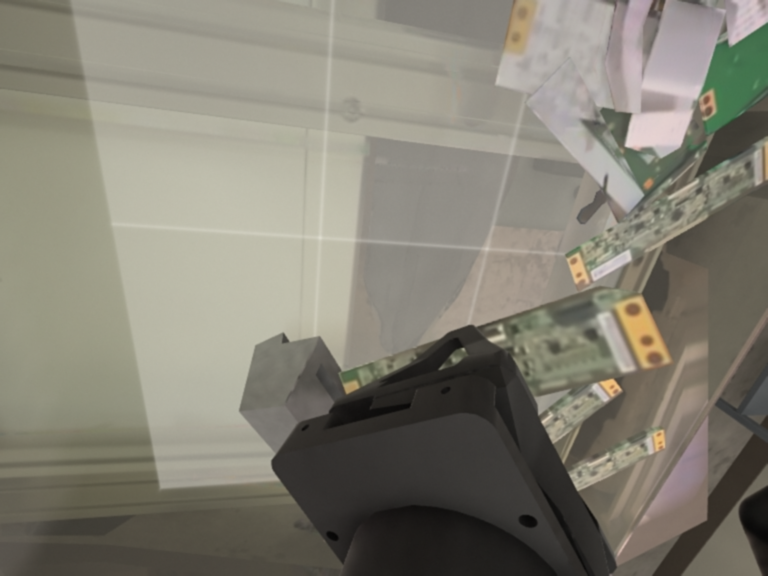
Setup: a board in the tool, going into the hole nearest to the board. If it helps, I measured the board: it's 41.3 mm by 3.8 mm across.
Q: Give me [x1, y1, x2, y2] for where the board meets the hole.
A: [290, 166, 700, 576]
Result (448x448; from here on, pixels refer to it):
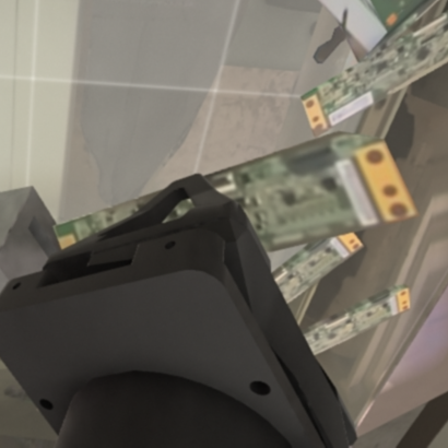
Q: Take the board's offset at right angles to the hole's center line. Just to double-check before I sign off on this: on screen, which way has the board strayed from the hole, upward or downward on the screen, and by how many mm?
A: Downward, 6 mm
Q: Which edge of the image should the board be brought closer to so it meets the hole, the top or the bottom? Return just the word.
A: top
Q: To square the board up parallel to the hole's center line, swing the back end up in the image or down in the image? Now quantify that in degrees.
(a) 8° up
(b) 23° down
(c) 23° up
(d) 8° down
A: d
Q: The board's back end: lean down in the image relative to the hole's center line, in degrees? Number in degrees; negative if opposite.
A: -8
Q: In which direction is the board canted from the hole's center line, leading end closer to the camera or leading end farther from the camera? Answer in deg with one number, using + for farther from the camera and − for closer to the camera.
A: 7
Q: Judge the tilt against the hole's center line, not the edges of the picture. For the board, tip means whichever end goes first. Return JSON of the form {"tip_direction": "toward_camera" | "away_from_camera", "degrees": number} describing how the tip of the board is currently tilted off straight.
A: {"tip_direction": "away_from_camera", "degrees": 7}
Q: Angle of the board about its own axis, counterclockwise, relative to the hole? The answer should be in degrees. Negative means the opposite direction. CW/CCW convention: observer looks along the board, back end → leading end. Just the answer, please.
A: -32
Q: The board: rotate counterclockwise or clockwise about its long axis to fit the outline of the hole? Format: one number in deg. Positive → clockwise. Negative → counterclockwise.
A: -32
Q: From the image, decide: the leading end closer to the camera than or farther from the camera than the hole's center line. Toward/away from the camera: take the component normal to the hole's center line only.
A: Farther
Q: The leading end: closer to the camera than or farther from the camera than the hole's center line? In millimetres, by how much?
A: 7 mm farther
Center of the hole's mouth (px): [50, 251]
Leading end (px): [67, 260]
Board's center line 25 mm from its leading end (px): [104, 250]
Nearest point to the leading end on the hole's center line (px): [60, 250]
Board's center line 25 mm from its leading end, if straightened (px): [108, 256]
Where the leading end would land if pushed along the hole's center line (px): [58, 261]
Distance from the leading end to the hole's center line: 9 mm
